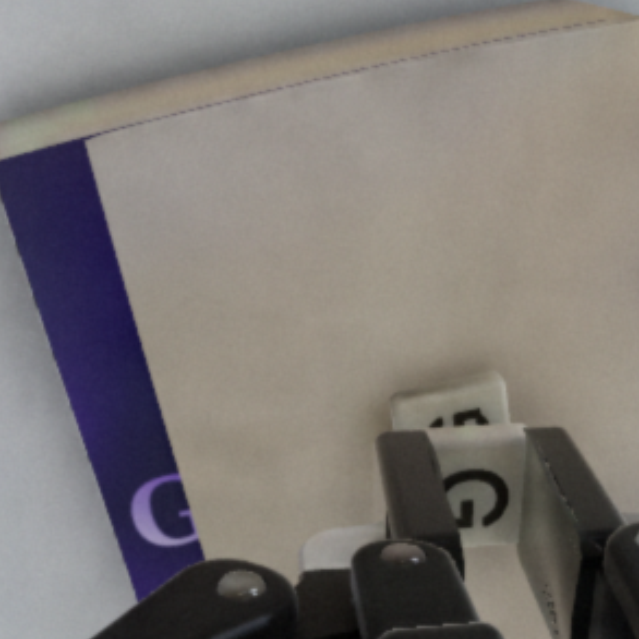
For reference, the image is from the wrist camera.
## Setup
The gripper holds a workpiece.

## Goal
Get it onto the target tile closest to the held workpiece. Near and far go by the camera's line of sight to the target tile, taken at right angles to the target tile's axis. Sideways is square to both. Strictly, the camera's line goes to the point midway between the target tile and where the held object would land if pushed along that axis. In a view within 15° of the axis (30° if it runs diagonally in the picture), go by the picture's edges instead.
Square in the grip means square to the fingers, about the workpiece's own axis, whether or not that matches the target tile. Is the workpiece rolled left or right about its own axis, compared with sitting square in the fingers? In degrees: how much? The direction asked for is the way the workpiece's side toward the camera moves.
left, 1°
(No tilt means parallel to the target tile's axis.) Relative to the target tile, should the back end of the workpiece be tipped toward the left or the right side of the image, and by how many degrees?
Toward the right side, 5 degrees
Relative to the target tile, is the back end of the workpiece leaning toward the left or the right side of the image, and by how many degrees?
Toward the left side, 5 degrees
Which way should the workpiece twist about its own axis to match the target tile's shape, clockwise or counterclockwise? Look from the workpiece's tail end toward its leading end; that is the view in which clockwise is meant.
counterclockwise
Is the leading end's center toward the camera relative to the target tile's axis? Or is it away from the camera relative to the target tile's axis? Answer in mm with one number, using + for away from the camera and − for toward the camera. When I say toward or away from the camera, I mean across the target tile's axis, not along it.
-2.6
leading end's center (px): (464, 479)
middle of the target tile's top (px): (456, 442)
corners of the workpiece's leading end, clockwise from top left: (402, 428), (528, 421), (522, 527), (402, 535)
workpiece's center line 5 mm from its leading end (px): (469, 496)
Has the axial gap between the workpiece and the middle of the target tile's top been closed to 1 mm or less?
no
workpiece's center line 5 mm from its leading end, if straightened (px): (472, 496)
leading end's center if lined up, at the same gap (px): (479, 487)
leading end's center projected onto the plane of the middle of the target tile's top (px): (442, 434)
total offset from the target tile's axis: 3.0 mm
